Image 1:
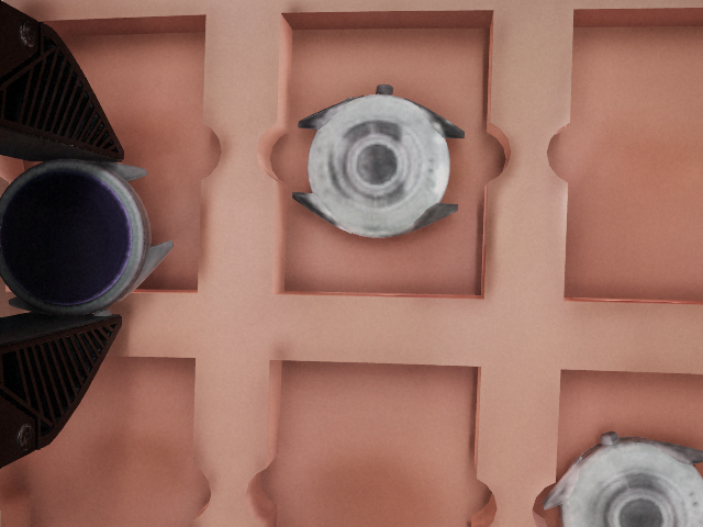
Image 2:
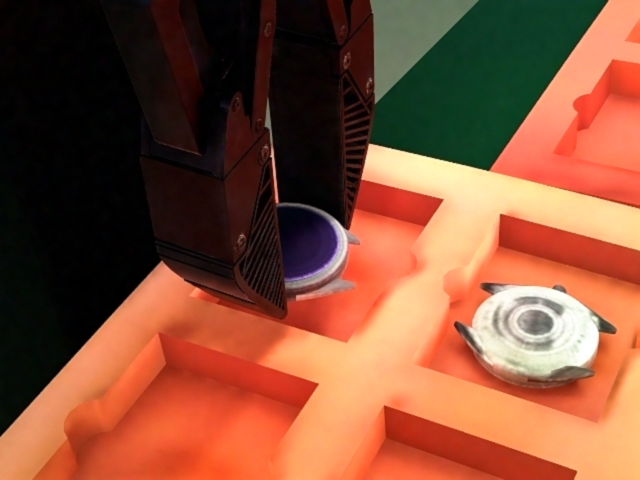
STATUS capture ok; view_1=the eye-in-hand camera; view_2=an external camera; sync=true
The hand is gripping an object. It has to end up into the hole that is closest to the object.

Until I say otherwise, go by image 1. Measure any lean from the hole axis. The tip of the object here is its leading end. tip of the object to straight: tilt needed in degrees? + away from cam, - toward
-5°
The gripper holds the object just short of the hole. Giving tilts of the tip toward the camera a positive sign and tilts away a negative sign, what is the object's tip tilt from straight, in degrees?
-5°
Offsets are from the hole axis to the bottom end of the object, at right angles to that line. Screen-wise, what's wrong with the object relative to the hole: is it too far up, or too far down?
It's too far down on the screen.
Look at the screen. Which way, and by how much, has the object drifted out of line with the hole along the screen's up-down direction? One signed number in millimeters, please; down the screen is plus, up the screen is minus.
+23.9 mm
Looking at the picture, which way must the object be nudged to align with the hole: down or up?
Up
